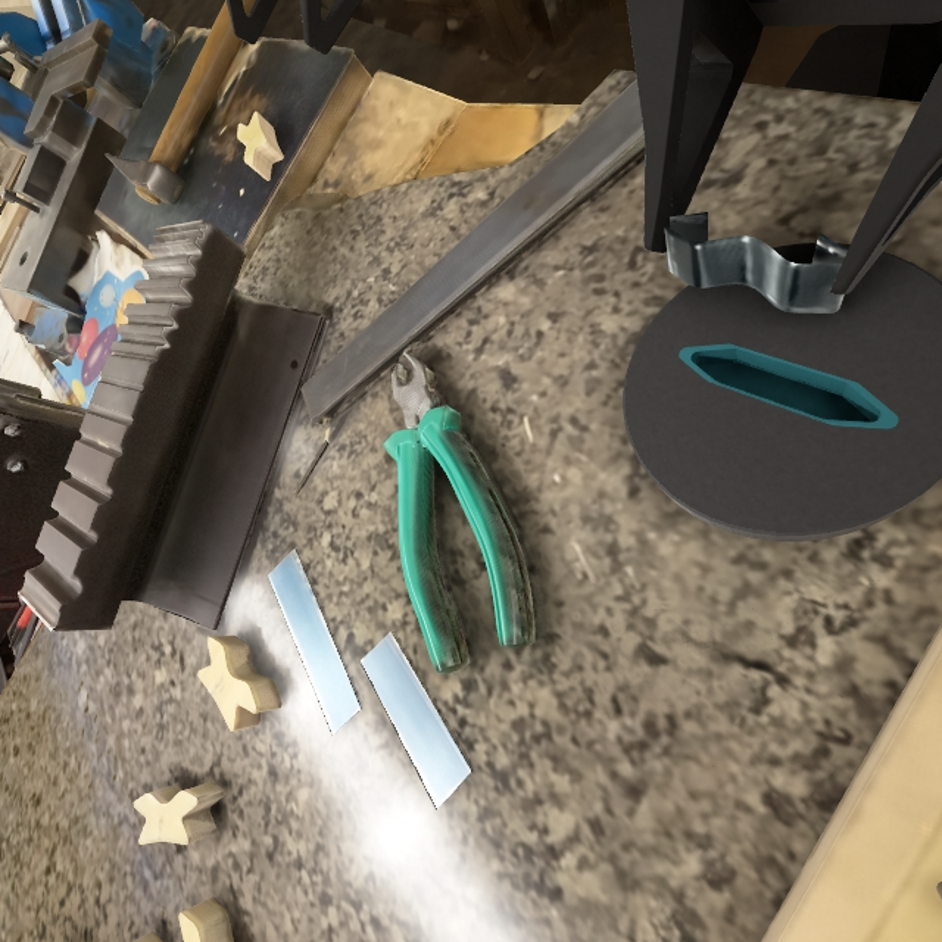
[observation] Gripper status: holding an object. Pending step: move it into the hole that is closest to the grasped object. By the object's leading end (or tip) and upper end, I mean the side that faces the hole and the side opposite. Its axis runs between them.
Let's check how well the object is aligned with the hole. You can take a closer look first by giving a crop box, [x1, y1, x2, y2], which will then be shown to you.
[592, 150, 942, 500]
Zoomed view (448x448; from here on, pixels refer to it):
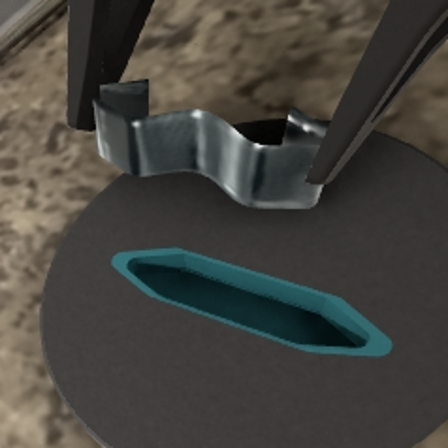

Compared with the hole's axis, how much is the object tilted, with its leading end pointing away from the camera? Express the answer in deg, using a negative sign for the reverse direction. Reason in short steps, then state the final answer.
If it were straight, the object would be seen about 31° from end-on
It's seen about 38° from end-on
Its upper end leans 38 - 31 = 7° farther from the camera, so its leading end points closer to the camera
=> -7

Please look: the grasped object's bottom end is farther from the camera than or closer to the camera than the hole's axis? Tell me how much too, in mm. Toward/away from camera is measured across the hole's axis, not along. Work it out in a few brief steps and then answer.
Leading end at (198,171), hole at (237,296)
Gap along the axis ≈ 4.1 mm
Pushed straight in, it lands at (199,179)
Its miss has a component of 122.4 px farther from the camera
Scale that way ≈ 3.28 px/mm
Offset = 122.4 / 3.28 = 37.3 mm
=> farther, 37.3 mm

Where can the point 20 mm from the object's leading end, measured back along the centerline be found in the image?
(203,121)

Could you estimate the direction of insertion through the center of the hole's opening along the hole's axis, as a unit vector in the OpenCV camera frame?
[0.50, 0.23, 0.84]

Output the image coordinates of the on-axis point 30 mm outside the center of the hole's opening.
(238,248)

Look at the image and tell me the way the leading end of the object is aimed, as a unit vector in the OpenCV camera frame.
[0.40, 0.34, 0.85]
